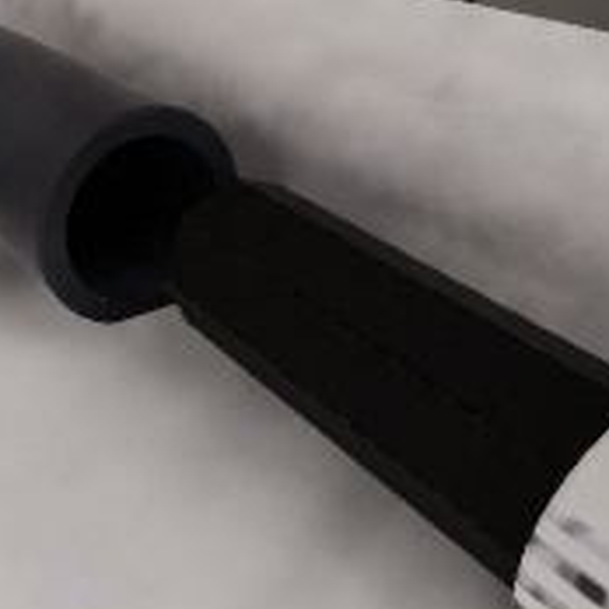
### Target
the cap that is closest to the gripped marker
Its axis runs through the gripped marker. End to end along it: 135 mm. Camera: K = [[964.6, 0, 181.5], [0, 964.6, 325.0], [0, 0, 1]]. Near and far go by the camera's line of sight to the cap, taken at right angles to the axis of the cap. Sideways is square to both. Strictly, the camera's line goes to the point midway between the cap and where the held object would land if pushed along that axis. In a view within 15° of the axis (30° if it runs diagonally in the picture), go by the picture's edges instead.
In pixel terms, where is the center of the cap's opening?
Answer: [143, 219]

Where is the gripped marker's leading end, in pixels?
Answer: [233, 254]

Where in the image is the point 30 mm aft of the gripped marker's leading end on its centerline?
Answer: [507, 440]

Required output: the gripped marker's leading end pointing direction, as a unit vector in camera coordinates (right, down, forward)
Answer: [-0.51, -0.43, 0.74]

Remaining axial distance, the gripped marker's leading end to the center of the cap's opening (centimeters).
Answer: 0.74 cm

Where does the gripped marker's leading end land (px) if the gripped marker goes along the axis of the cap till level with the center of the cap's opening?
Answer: [187, 223]

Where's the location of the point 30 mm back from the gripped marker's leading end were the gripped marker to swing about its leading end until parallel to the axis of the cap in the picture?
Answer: [512, 439]

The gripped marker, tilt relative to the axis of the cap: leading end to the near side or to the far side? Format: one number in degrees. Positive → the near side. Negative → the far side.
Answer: -1

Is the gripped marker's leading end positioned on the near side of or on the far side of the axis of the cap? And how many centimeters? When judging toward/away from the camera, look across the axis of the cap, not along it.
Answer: Far side, 0.42 cm

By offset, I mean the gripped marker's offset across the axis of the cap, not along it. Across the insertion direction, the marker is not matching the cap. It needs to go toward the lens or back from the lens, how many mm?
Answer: Toward the lens, 4.2 mm.
